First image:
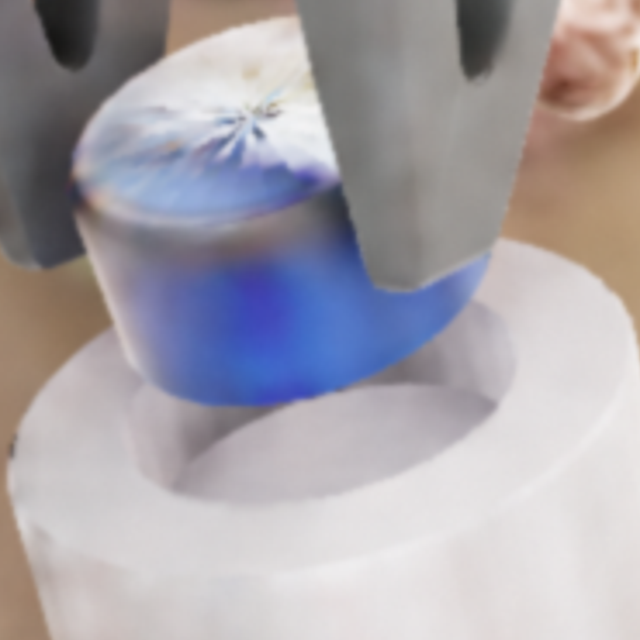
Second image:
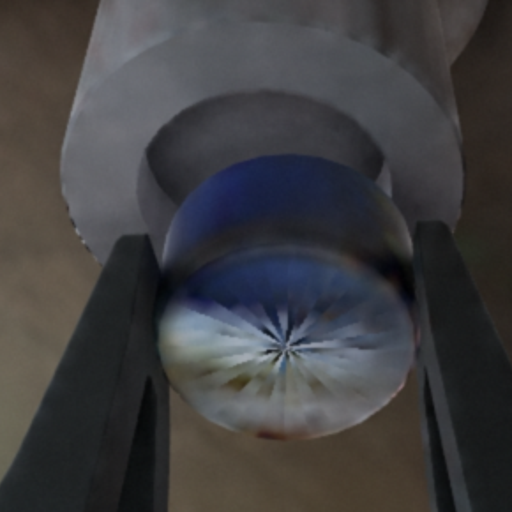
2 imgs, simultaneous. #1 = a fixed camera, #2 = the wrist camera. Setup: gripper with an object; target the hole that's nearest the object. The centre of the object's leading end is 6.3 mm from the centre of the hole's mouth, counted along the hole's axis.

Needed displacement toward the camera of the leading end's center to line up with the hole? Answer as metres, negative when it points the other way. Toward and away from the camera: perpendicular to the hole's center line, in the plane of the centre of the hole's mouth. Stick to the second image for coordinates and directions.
0.0051

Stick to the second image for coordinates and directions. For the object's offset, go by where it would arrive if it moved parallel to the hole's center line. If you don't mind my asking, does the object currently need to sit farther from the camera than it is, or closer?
closer

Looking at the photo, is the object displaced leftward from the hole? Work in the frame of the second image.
No

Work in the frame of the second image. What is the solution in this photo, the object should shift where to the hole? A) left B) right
A

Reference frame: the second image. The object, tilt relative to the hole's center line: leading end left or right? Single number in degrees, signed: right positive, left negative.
0

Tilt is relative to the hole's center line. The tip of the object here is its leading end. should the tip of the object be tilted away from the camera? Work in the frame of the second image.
no

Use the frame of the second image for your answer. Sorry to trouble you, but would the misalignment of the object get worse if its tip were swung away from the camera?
Yes
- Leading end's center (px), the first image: (307, 281)
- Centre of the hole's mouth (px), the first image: (321, 388)
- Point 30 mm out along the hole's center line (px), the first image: (238, 46)
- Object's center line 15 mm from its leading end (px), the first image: (253, 128)
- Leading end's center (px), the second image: (288, 261)
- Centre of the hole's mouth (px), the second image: (263, 194)
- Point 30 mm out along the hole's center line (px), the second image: (256, 383)
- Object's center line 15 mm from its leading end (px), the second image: (287, 340)
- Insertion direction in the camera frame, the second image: [0.00, -0.66, 0.75]
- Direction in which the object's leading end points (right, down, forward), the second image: [0.00, -0.56, 0.83]
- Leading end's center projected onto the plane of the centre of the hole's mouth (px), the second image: (288, 227)
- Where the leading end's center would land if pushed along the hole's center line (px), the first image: (323, 349)

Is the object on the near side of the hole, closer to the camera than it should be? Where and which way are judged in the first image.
No
